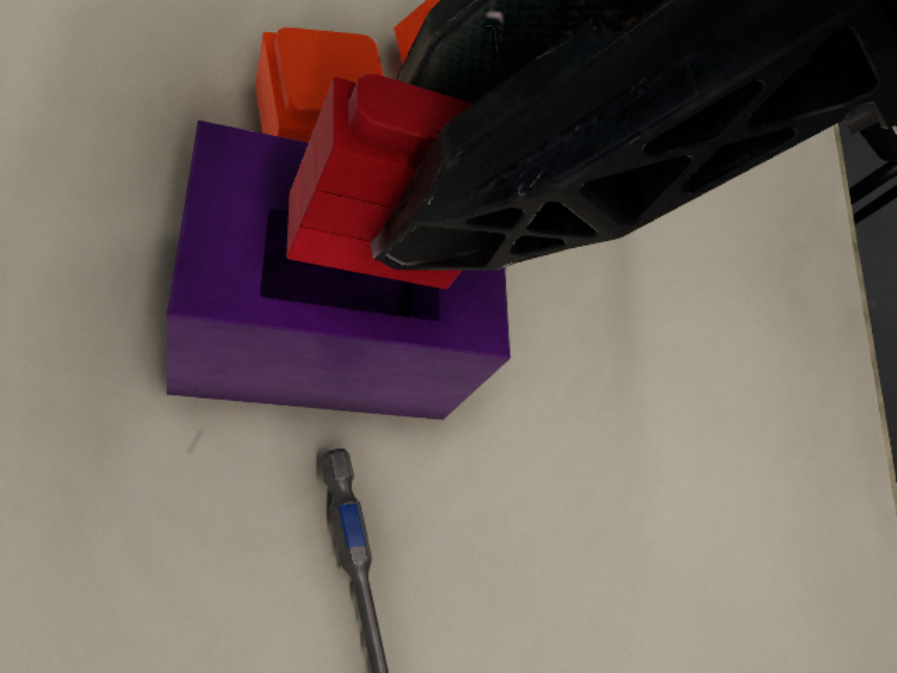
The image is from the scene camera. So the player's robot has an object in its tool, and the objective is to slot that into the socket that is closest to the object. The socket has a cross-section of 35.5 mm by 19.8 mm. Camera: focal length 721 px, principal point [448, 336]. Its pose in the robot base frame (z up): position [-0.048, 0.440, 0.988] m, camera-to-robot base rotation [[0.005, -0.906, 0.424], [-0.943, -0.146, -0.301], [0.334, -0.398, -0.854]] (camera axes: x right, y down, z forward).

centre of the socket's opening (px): [355, 265]
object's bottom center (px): [369, 241]
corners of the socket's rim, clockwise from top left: [268, 208], [438, 237], [439, 321], [259, 296]
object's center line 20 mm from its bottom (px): [408, 172]
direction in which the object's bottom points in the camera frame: [-0.41, 0.48, 0.77]
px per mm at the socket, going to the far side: 4.2
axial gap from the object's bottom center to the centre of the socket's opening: 9.3 mm
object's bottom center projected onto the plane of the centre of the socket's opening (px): [358, 265]
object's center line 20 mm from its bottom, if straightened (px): [398, 180]
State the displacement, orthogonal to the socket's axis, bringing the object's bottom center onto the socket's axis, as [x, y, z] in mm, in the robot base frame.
[-0.1, 0.7, 0.0]
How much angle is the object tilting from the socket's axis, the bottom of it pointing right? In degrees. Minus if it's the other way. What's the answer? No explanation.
-3
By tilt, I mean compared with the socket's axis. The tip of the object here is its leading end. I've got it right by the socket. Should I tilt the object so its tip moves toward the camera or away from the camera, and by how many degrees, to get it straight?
Tip away from the camera, 8°
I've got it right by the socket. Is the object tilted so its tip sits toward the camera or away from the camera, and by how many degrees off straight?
Tip toward the camera, 8°
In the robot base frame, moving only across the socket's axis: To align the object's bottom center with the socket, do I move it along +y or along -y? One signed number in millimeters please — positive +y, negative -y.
0.7
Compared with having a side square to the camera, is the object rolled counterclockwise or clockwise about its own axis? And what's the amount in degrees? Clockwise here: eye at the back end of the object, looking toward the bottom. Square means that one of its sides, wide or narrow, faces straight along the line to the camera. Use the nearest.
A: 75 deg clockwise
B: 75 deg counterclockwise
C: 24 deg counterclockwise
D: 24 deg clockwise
C
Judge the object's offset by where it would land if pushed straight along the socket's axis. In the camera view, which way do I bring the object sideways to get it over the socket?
To the left
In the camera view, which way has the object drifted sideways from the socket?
To the right
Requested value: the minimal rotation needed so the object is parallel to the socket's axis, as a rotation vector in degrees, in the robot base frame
[-5, -6, 0]
